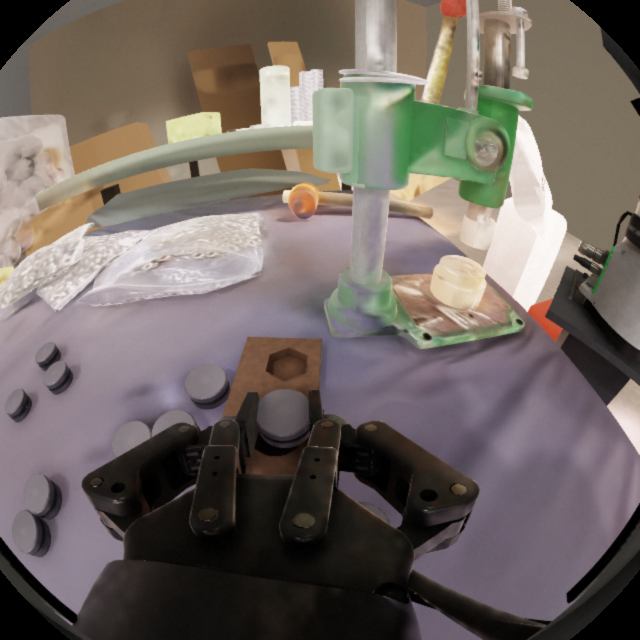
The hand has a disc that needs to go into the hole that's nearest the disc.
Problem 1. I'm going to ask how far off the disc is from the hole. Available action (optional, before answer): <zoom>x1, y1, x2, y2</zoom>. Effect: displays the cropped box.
<zoom>220, 360, 370, 510</zoom>
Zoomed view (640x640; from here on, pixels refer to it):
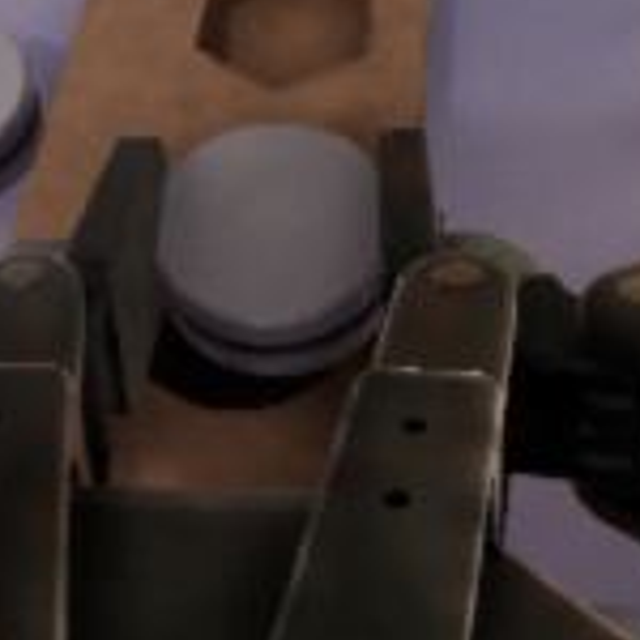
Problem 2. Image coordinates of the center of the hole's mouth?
[240, 304]
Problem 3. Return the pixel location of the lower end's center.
[280, 278]
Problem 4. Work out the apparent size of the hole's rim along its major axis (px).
235
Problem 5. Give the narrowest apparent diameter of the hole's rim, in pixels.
202
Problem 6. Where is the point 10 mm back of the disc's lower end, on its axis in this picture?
[273, 240]
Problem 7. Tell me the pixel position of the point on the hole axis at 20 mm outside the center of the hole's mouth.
[220, 233]
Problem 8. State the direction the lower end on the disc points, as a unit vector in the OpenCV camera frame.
[0.00, 0.81, 0.59]
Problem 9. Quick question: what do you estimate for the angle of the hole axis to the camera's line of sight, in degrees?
29
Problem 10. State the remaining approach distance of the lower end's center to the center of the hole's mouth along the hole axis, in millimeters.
3.8 mm
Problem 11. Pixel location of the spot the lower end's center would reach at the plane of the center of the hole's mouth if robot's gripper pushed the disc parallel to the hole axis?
[282, 290]
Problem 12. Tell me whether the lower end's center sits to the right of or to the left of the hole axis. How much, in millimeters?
6.6 mm right
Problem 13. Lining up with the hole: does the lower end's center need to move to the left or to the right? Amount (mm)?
6.6 mm left
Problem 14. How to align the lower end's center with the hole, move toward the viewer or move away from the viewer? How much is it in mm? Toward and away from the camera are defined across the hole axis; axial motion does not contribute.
0.6 mm toward
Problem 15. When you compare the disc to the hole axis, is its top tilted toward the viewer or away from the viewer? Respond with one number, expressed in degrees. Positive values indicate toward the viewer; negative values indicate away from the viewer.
-3
